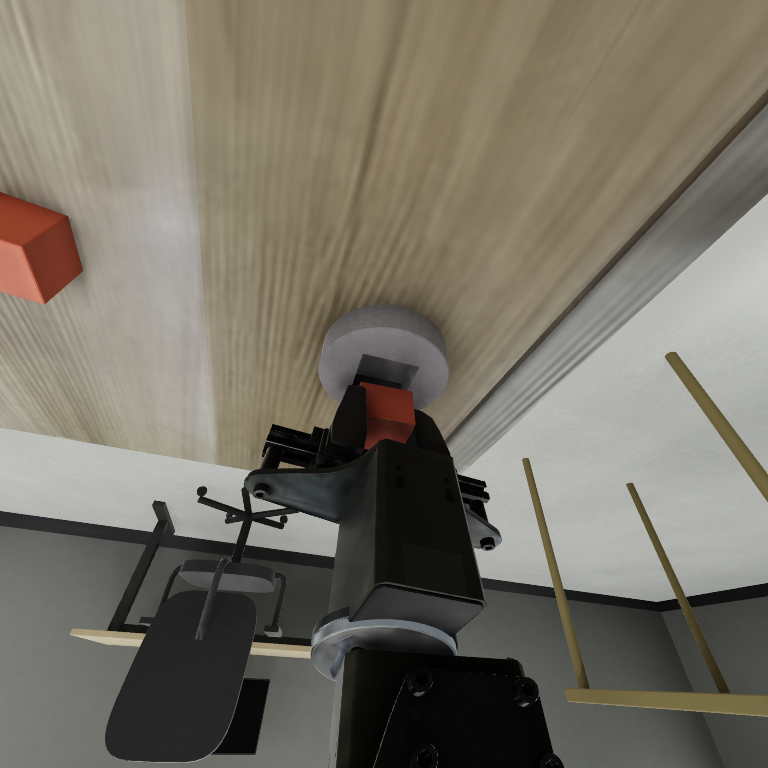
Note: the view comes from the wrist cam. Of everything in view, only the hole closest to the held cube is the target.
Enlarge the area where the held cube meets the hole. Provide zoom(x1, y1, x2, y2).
zoom(290, 290, 470, 470)
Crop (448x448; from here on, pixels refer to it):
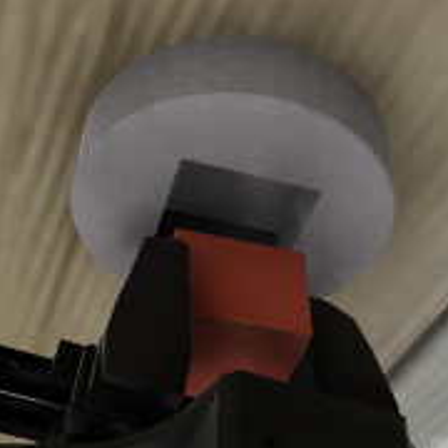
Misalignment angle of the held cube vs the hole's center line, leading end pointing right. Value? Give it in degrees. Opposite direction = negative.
-1
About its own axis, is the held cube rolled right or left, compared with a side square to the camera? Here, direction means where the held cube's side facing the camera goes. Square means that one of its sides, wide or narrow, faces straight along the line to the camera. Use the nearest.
right
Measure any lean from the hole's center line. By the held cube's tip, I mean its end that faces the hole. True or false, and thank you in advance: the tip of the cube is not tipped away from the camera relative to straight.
False
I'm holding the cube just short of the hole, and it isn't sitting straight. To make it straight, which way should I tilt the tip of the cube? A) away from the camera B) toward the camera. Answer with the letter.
B
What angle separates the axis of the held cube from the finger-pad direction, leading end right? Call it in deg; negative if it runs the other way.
1
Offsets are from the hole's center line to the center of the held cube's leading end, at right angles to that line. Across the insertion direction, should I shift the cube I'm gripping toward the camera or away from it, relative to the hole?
I should shift it toward the camera.
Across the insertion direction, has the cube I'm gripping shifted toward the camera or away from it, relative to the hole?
It has shifted away from the camera.
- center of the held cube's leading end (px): [227, 289]
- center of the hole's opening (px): [232, 221]
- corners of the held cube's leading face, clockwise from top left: [175, 226], [306, 251], [274, 347], [153, 325]
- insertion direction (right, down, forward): [0.04, -0.75, 0.66]
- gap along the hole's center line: 9.9 mm
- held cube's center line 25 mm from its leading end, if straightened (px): [221, 384]
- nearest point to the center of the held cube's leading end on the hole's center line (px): [230, 255]
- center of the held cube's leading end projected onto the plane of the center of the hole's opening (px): [229, 256]
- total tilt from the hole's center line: 15 deg
